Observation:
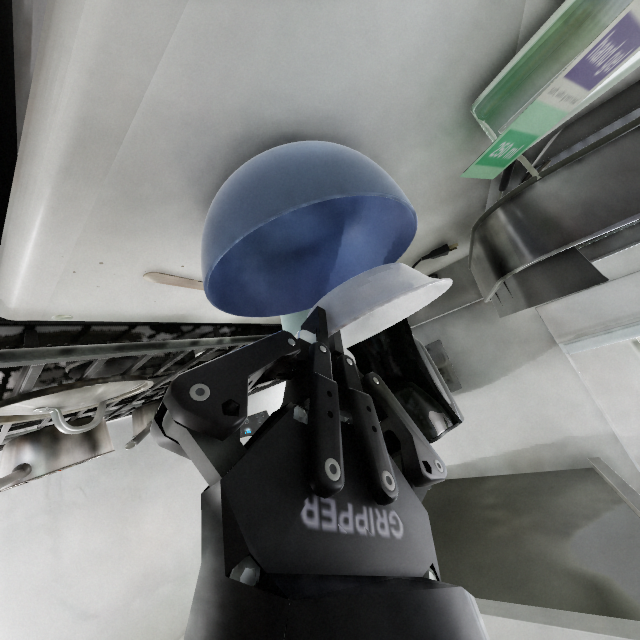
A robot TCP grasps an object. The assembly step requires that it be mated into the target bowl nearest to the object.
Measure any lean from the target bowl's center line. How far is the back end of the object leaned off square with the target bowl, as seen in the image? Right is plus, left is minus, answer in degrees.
6°
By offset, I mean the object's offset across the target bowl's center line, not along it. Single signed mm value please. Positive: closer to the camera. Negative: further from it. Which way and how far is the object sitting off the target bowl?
-21.3
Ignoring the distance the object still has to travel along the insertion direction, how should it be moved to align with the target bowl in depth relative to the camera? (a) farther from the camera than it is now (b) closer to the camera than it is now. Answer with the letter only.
b
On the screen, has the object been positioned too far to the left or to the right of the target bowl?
It has been positioned too far to the right.
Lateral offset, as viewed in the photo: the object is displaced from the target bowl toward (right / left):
Right
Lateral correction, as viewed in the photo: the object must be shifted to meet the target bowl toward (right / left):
Left
